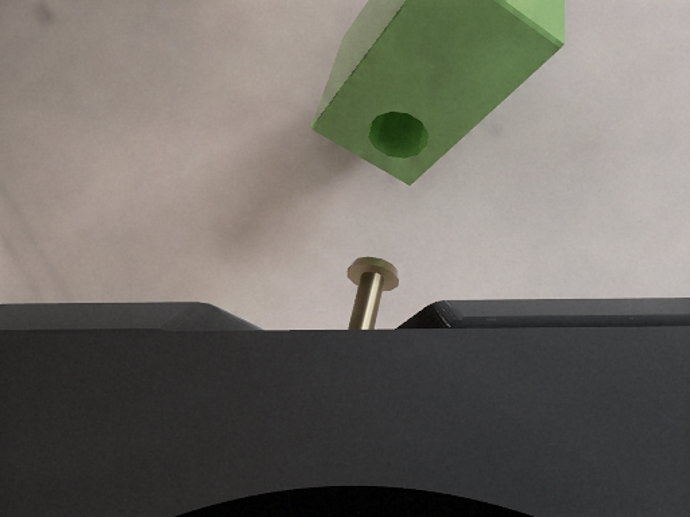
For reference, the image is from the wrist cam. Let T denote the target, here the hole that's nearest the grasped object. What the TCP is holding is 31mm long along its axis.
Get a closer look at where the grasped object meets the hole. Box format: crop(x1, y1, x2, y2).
crop(210, 40, 560, 390)
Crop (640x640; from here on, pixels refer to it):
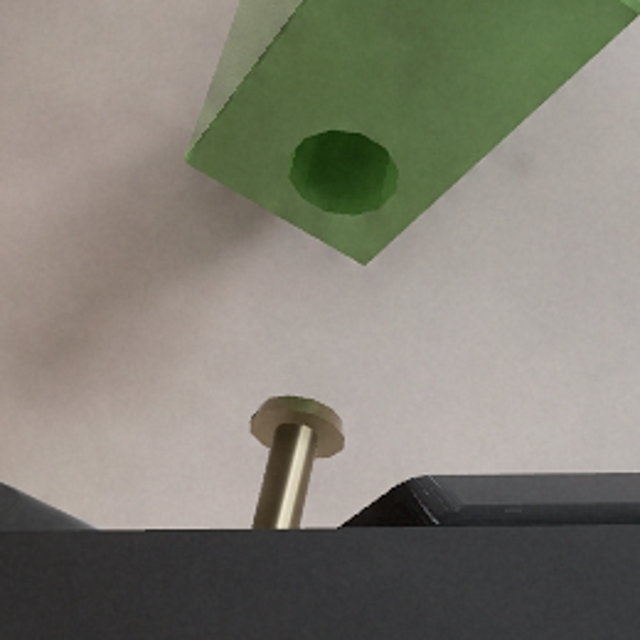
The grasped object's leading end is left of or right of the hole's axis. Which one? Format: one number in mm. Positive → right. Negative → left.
+1.4
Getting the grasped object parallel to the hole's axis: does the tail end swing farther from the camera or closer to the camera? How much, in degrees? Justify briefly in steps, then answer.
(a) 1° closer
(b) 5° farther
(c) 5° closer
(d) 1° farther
Leading end at [302, 410]
10 mm back along its center line: [283, 493]
If it were straight, that would be at [284, 489]
The difference has a component of 4.5 px farther from the camera
At about 5.06 px/mm, that's 4.5 / 5.06 = 0.9 mm
Its tail end leans asin(0.9 / 10) = 5° that way, so its leading end points closer to the camera
So: c
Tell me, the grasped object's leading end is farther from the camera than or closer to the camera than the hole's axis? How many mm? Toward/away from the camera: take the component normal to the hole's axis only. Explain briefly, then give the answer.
Leading end at [302, 410], hole at [342, 174]
Gap along the axis ≈ 31.5 mm
Pushed straight in, it lands at [347, 205]
Its miss has a component of 29.3 px farther from the camera
Scale that way ≈ 6.13 px/mm
Offset = 29.3 / 6.13 = 4.8 mm
So: 4.8 mm farther
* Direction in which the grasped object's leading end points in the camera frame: [0.22, -0.84, 0.50]
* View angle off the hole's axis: 43°
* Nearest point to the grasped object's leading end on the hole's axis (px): [295, 381]
